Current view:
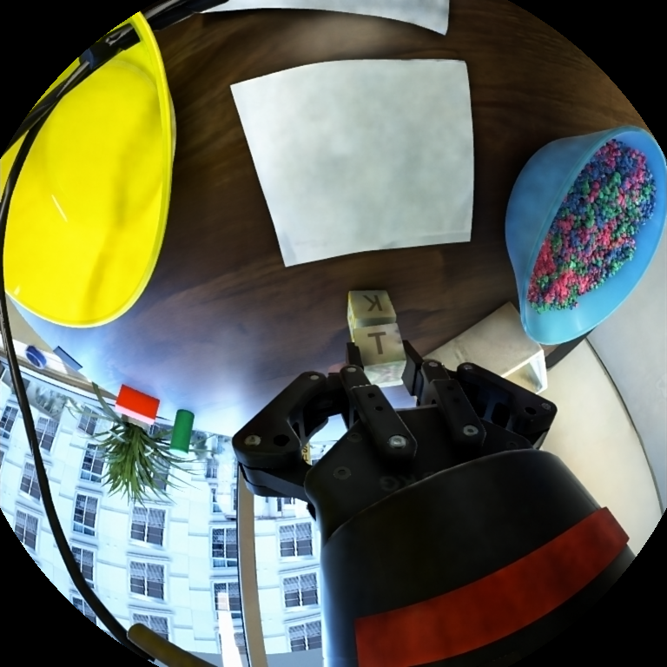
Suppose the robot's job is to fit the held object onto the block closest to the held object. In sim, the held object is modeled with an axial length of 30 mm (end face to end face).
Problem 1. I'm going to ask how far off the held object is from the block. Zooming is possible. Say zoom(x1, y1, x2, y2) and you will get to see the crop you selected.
zoom(330, 270, 440, 380)
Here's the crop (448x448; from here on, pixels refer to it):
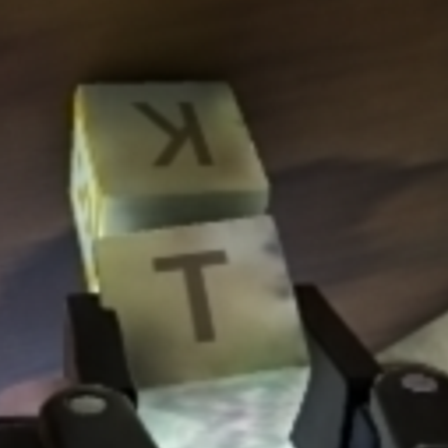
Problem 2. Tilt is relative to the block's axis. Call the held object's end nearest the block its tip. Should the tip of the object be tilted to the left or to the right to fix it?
The tip should be tilted to the left.
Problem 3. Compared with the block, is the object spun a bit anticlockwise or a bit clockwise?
anticlockwise
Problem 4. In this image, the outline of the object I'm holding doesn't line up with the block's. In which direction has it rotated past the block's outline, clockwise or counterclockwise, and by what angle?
Counterclockwise, 9°.
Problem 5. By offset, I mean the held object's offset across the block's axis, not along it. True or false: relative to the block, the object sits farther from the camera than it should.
True
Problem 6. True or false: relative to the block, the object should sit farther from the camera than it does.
False
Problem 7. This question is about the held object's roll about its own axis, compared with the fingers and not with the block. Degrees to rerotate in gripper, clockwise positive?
+8°
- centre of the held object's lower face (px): (184, 281)
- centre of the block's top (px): (179, 251)
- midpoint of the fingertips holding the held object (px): (186, 342)
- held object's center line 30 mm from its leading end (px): (211, 429)
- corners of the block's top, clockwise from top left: (102, 195), (274, 187), (244, 299), (90, 309)
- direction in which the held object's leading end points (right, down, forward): [-0.04, -0.75, 0.66]
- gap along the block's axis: 5.8 mm
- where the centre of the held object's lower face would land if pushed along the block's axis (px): (178, 257)
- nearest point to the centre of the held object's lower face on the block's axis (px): (185, 275)
